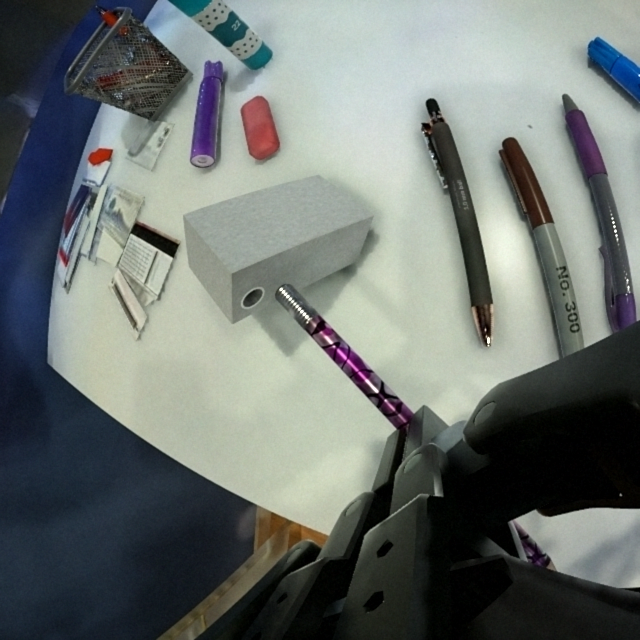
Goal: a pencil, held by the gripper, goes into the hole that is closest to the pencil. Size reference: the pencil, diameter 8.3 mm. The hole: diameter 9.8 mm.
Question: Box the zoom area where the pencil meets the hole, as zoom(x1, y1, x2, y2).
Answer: zoom(220, 220, 370, 370)
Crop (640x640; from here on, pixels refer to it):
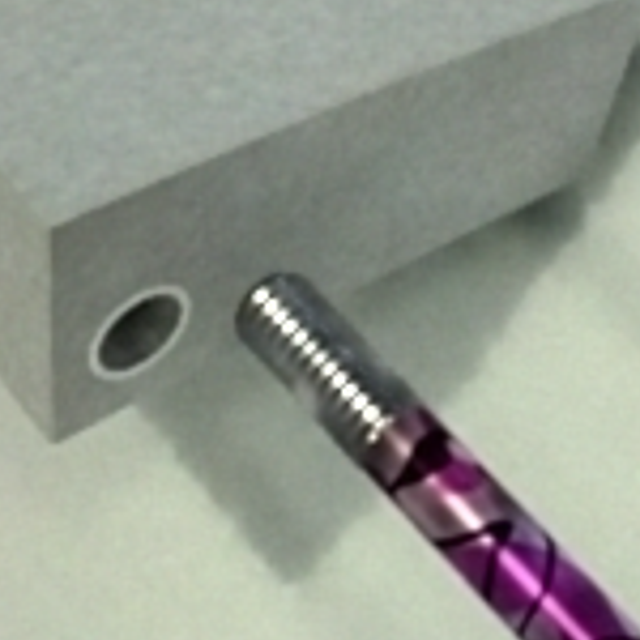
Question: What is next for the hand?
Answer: Shift the pencil 0.0108 m left and 0.0030 m away from the camera. Then guide it straight in.
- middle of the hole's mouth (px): [140, 333]
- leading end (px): [266, 300]
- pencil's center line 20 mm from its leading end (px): [406, 451]
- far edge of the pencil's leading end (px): [279, 317]
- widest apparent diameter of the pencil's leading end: 91 px
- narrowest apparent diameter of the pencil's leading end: 44 px
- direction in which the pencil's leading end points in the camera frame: [-0.64, -0.68, 0.35]
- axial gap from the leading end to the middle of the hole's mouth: 0.0083 m
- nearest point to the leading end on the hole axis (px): [189, 390]
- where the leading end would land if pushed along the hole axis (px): [213, 244]
